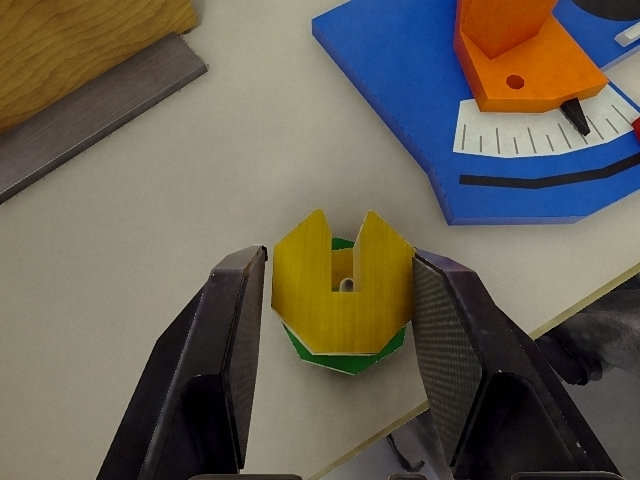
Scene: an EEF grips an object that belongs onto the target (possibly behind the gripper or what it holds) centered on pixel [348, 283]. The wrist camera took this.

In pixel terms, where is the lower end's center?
(340, 287)
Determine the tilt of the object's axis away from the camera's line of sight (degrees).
13
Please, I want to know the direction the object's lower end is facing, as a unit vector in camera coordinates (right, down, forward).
[-0.06, 0.31, 0.95]
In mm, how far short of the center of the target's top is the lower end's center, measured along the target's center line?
Hard to tell when looking along the axis: about 13 to 27 mm. A side view would help.
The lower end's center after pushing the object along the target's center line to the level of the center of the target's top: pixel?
(338, 301)
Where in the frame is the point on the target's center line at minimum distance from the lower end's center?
(352, 267)
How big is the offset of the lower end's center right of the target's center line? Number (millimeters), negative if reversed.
-3.5
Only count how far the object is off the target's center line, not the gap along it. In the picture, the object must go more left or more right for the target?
More right
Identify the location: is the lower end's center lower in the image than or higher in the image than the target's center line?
Lower
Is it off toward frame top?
No
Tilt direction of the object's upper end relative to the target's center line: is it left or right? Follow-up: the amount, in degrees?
4 deg right
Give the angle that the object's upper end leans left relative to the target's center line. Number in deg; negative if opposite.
-4
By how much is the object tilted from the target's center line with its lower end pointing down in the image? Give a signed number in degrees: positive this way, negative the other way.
-2
